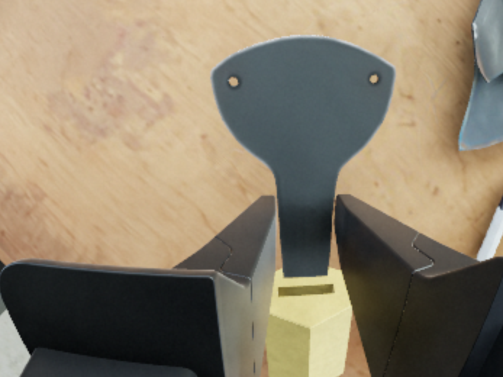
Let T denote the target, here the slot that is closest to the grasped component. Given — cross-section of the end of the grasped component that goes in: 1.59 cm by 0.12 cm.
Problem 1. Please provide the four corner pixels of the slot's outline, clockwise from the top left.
(277, 287), (333, 283), (335, 293), (278, 296)

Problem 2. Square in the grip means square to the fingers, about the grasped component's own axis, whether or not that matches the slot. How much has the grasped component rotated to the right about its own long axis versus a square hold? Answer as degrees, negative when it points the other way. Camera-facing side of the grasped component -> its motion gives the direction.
-1.0

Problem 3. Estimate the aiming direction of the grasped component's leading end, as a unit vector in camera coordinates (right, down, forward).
[0.05, 0.94, 0.35]

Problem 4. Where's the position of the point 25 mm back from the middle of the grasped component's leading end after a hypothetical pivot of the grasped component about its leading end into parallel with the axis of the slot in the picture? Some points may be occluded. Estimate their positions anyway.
(305, 211)

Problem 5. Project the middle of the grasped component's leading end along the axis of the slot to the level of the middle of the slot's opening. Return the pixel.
(305, 299)

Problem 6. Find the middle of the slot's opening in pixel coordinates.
(306, 290)

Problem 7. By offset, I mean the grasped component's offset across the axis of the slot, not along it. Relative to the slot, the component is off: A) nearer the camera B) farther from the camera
A

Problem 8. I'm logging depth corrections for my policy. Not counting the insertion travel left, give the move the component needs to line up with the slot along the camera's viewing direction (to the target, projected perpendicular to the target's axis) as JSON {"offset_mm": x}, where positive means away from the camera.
{"offset_mm": 4.7}

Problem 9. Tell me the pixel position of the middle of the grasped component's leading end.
(305, 276)

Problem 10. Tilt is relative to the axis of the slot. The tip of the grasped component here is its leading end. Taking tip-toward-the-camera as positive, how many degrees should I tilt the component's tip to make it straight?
-4.6 degrees

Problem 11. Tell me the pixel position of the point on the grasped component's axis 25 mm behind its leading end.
(305, 207)
